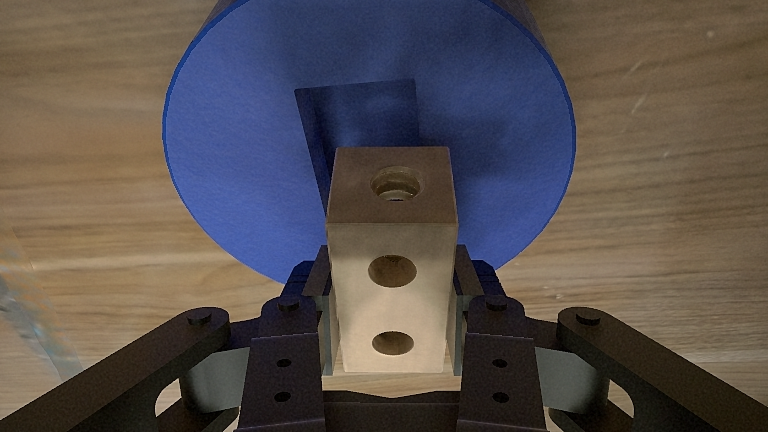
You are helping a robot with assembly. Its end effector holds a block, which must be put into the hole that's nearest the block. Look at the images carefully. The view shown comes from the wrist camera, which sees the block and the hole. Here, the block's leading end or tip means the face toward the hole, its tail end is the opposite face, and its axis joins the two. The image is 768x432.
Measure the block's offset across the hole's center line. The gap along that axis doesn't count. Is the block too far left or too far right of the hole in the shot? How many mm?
Right, 8 mm
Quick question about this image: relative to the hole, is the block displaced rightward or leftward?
It's displaced rightward.
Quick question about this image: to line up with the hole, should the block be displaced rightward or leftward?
It should be displaced leftward.
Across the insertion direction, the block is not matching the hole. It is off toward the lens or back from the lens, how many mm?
Back from the lens, 10 mm.
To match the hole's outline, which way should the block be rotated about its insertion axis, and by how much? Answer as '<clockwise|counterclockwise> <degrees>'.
counterclockwise 5
